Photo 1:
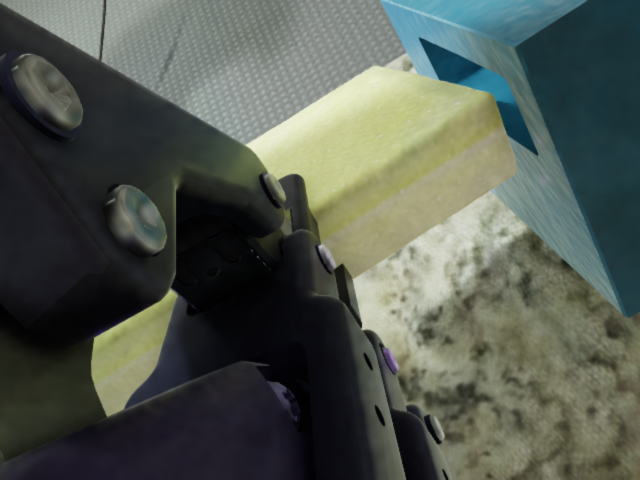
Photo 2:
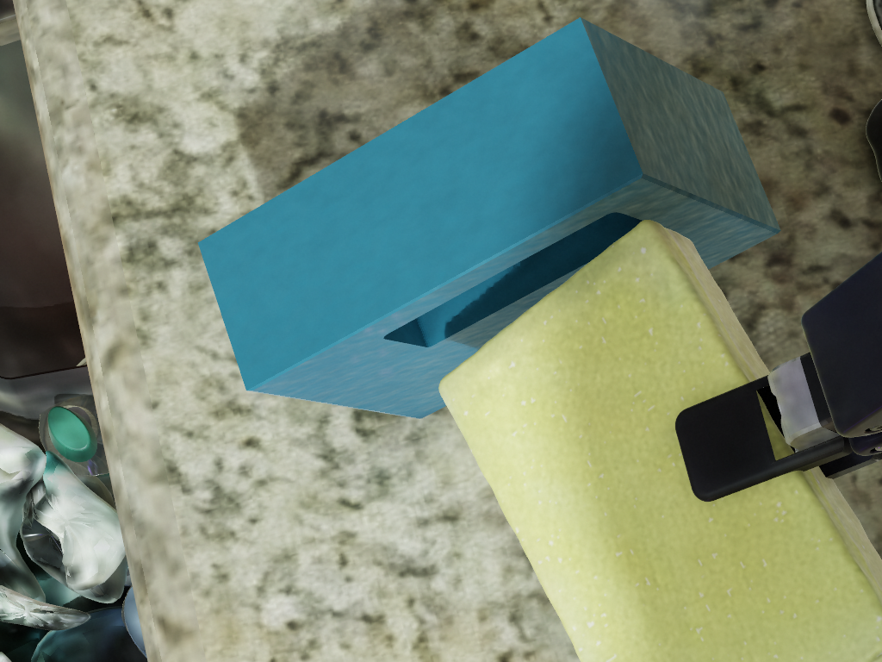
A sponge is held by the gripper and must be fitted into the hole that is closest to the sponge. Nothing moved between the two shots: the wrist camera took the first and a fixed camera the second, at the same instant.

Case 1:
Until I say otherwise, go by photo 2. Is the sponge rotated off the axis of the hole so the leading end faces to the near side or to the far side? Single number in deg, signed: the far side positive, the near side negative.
8.6
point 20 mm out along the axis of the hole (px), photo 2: (544, 355)
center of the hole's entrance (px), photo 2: (517, 282)
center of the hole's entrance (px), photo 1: (469, 87)

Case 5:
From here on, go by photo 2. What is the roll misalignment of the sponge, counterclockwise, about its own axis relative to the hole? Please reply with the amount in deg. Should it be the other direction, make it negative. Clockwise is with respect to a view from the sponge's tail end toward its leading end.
-0.6
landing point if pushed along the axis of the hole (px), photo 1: (477, 83)

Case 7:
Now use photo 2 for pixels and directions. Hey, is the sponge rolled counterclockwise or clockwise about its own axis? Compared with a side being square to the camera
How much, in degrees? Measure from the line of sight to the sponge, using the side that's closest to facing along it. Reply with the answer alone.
counterclockwise, 18.6 degrees
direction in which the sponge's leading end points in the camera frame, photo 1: [0.84, -0.53, 0.07]
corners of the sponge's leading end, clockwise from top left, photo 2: (432, 378), (645, 212), (686, 234), (478, 394)
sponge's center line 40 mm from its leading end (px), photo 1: (319, 182)

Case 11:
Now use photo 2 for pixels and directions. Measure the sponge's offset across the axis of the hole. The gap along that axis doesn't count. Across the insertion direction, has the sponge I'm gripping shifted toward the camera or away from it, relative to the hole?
It has shifted toward the camera.

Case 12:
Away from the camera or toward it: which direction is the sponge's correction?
Away from the camera.
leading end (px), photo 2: (559, 306)
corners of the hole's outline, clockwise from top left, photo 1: (417, 35), (505, 77), (539, 157), (445, 93)
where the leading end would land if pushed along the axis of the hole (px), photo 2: (542, 262)
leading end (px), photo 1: (439, 107)

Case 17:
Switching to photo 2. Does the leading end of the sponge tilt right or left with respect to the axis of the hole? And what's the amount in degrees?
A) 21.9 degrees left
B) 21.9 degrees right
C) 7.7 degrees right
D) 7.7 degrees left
D
